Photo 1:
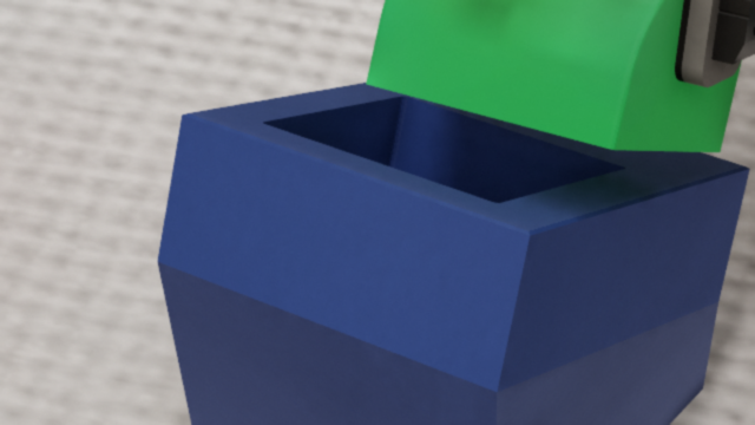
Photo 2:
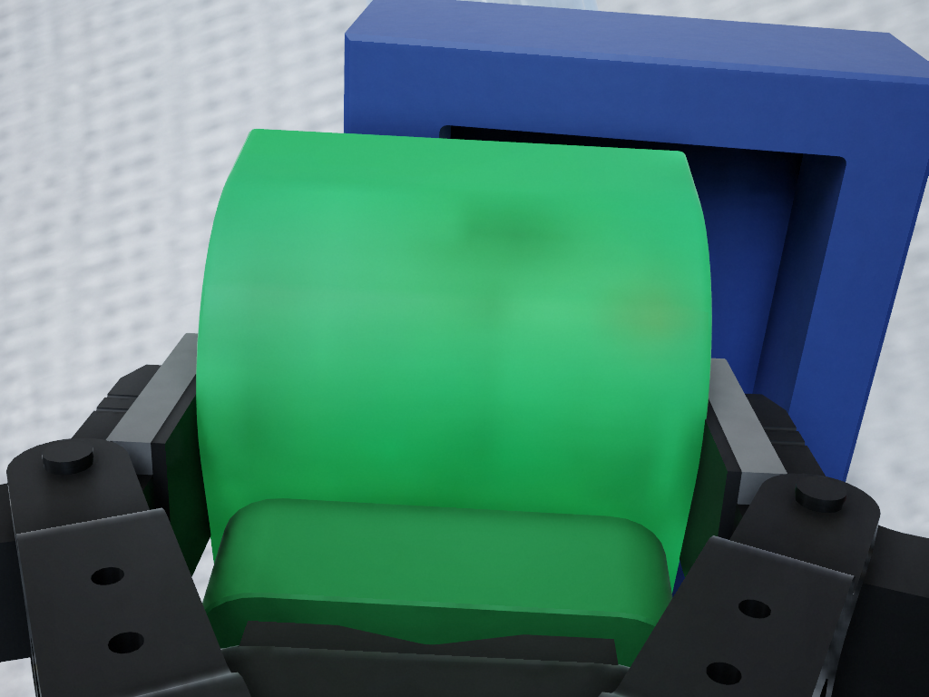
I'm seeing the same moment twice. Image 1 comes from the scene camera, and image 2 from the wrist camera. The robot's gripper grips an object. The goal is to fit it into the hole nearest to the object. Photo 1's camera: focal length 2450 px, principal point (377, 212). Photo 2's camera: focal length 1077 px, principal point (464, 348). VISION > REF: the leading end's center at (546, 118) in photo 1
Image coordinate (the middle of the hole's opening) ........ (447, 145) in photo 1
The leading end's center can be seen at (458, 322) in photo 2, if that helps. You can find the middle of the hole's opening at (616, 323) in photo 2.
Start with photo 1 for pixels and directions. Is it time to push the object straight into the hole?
No. Tilt the object's tail end 8 degrees closer to the camera, pivoting on its leading end. Shift the object 21.2 mm left and 16.1 mm farther from the camera. Then push it straight in.
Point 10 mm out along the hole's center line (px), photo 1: (455, 105)
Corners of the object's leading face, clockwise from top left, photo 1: (363, 83), (489, 92), (721, 152), (612, 150)
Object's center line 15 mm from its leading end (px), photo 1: (561, 54)
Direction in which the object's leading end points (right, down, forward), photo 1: [-0.21, 0.97, 0.13]
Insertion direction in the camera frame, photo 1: [-0.18, 0.95, 0.27]
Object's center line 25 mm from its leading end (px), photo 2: (451, 422)
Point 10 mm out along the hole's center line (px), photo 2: (620, 350)
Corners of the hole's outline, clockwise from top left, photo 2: (439, 124), (848, 157), (769, 494), (422, 462)
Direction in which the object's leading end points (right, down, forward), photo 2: [0.03, -0.57, 0.82]
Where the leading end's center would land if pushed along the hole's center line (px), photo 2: (465, 284)
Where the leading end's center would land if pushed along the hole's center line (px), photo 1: (533, 180)
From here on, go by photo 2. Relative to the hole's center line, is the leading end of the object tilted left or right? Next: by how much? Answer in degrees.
2 degrees left
